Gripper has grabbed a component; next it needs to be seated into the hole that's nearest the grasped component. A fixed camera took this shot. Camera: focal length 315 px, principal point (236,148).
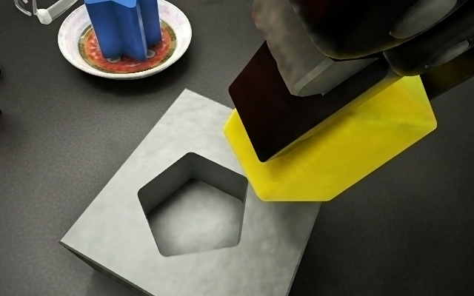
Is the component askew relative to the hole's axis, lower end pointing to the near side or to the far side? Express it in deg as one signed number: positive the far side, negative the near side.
-5
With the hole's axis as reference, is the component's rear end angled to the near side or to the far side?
Far side
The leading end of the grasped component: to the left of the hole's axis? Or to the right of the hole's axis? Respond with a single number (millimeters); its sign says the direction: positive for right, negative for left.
27.3
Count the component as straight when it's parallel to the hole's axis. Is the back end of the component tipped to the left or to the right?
right
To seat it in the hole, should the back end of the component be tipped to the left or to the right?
left
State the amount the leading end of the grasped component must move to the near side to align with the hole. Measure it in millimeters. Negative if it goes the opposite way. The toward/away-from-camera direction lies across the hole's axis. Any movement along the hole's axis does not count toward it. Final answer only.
10.2
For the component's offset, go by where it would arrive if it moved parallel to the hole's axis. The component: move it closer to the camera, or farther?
Closer
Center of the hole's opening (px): (195,201)
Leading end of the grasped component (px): (282,151)
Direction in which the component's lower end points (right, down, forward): [-0.38, 0.53, 0.75]
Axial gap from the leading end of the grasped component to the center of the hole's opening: 29.0 mm
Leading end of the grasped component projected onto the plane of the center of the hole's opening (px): (268,190)
